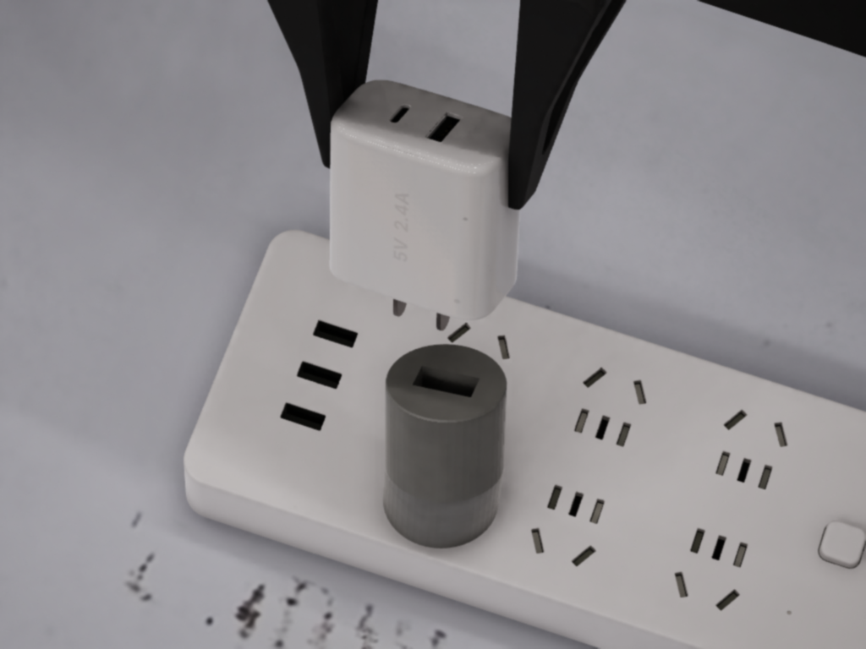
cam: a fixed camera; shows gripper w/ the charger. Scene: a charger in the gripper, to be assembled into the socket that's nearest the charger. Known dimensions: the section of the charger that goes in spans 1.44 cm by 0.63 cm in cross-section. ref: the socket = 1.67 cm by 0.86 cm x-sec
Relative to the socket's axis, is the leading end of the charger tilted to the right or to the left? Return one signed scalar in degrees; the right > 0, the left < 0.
-1
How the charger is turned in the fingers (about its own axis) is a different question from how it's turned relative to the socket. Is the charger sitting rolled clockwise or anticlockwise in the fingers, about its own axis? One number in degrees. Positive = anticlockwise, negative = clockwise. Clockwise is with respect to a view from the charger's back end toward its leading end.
-8
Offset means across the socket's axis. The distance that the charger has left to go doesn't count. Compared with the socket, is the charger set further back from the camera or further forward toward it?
Further back
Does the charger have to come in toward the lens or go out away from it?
in
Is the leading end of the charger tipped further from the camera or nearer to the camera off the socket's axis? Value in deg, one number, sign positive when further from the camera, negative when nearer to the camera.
0
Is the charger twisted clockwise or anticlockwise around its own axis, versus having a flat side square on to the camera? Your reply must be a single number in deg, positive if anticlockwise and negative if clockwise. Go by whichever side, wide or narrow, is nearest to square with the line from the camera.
-25
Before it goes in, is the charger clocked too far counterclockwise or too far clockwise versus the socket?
clockwise
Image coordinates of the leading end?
(421, 321)
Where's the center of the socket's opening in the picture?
(446, 381)
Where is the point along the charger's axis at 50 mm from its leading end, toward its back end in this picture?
(425, 172)
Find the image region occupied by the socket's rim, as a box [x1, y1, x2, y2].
[412, 365, 480, 397]
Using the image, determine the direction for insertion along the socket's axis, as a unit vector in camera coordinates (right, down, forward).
[-0.01, 0.78, 0.62]
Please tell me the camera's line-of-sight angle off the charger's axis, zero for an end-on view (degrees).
51 degrees
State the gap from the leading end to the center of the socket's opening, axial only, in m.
0.0147 m
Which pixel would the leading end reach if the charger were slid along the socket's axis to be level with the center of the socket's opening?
(420, 363)
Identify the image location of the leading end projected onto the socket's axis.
(447, 339)
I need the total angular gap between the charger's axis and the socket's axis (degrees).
1 degree
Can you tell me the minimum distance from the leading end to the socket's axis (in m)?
0.0105 m
